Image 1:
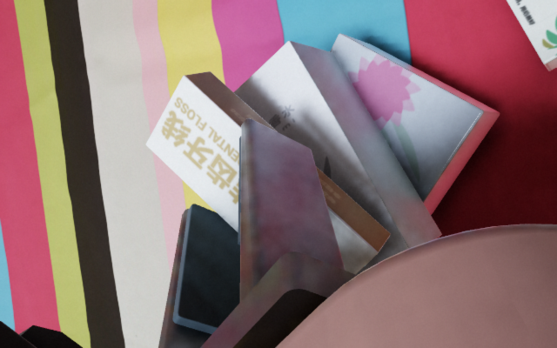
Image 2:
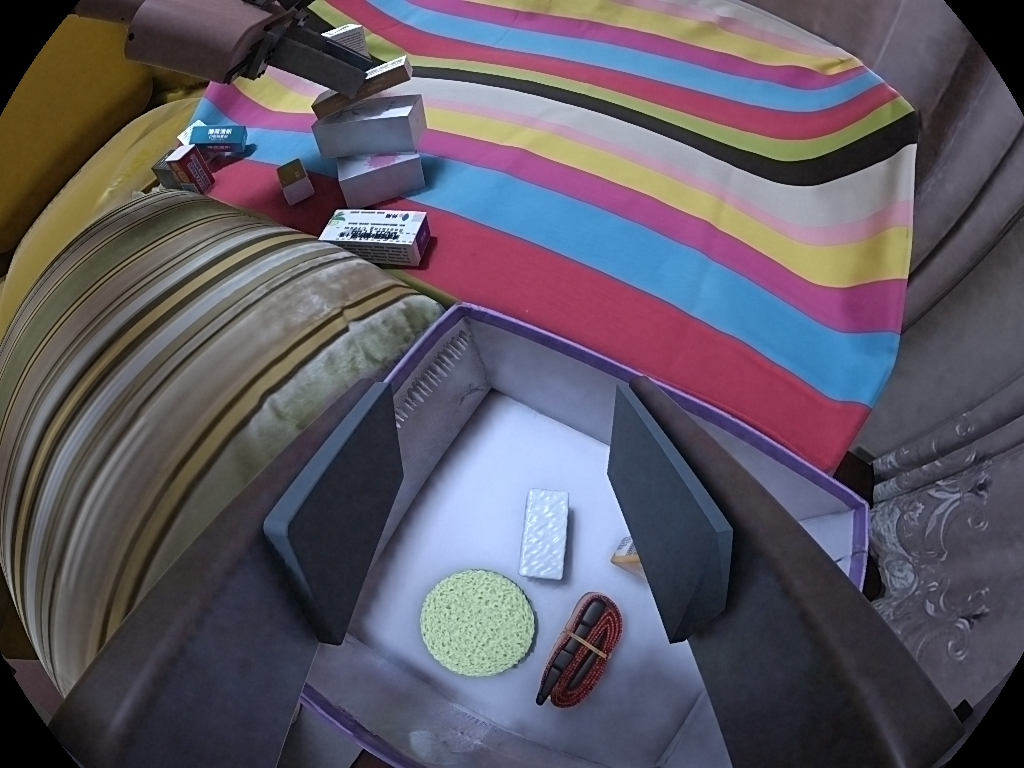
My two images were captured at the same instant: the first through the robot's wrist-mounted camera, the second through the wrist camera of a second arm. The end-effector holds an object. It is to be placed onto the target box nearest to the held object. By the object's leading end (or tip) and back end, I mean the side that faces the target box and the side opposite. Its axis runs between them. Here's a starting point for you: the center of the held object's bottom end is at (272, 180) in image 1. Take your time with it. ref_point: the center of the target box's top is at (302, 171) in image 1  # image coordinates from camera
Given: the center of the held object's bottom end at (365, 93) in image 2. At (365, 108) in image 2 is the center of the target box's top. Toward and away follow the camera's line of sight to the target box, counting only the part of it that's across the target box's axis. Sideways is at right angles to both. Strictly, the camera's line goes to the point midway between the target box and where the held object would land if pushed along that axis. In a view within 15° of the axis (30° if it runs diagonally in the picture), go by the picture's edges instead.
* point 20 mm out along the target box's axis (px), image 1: (269, 176)
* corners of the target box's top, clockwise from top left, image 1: (214, 107), (289, 38), (414, 254), (314, 303)
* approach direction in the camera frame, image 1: [0.56, -0.08, 0.82]
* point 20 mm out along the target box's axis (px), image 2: (360, 87)
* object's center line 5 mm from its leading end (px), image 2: (363, 88)
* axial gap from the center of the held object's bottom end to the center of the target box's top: 11.5 mm
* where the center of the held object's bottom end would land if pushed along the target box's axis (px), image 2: (368, 105)
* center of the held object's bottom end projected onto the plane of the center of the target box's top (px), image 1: (291, 177)

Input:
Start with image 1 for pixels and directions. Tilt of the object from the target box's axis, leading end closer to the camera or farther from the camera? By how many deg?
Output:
farther, 6°

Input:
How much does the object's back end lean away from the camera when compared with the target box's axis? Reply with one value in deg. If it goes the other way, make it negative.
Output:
-6

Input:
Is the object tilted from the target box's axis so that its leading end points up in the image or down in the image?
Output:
up

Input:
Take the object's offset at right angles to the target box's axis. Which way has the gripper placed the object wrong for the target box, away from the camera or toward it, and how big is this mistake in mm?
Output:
Away from the camera, 4.9 mm.

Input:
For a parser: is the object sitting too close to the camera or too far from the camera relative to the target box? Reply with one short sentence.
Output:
It is too far from the camera.

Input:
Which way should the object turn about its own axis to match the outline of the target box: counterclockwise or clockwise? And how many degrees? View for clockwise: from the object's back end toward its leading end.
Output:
clockwise, 14°

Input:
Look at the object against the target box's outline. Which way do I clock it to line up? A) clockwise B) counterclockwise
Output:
A

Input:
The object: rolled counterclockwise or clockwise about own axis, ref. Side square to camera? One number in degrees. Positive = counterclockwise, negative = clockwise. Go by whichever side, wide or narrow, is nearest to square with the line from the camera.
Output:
+17

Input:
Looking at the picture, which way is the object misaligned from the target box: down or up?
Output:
Down
